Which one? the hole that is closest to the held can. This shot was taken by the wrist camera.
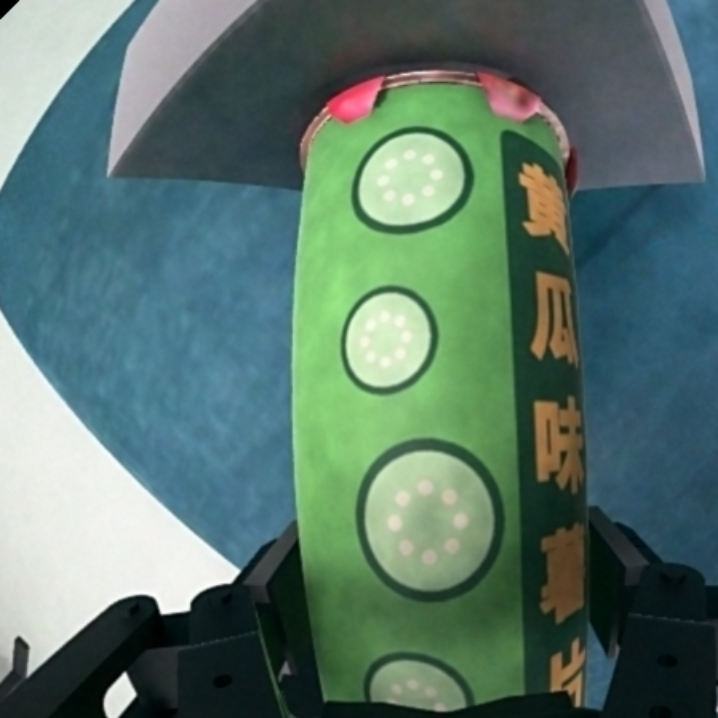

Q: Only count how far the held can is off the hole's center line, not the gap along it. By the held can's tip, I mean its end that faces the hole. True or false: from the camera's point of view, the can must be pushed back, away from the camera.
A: True
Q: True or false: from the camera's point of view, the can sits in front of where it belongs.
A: True
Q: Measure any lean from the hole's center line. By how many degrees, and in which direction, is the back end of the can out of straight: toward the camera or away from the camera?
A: 15°, toward the camera
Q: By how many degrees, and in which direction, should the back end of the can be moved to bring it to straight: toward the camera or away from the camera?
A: 15°, away from the camera
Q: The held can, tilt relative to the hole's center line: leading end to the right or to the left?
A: Right
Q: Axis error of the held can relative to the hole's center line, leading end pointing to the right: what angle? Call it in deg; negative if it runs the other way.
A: 2
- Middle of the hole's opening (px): (422, 127)
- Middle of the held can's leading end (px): (438, 160)
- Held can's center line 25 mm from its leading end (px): (438, 242)
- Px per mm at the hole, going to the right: 3.8
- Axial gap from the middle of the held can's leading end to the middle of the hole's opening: 11.9 mm
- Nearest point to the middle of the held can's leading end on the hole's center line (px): (423, 165)
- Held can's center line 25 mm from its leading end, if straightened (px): (441, 250)
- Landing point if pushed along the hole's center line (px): (437, 121)
